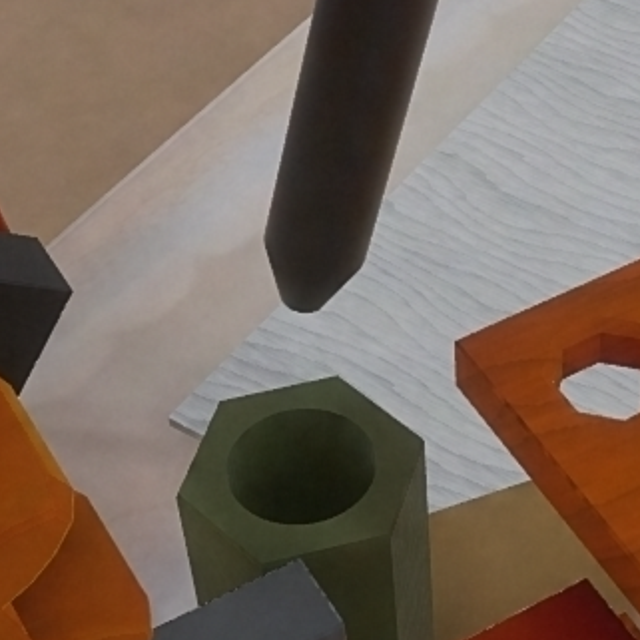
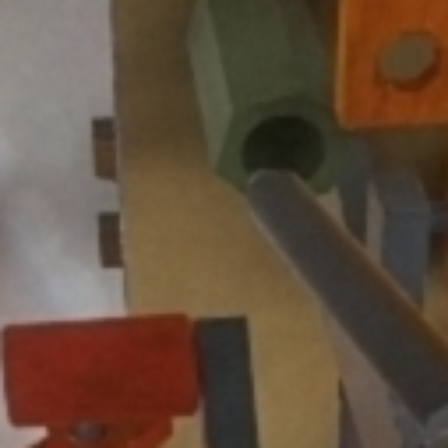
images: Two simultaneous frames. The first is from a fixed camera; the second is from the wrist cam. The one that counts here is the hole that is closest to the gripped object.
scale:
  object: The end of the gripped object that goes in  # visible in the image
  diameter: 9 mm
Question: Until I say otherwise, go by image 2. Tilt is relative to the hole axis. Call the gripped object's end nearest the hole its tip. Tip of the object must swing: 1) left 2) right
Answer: 2
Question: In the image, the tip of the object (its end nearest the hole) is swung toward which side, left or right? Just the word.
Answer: left
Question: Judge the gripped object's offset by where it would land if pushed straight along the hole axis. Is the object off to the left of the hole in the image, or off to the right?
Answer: It's off to the left.
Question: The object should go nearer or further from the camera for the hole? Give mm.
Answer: Further, 5 mm.
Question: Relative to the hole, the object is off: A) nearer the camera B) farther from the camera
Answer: A
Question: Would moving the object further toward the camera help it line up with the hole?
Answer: No
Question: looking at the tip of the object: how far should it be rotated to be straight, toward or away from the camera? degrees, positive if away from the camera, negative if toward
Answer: -9°
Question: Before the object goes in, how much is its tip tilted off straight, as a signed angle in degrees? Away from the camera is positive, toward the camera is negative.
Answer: +9°
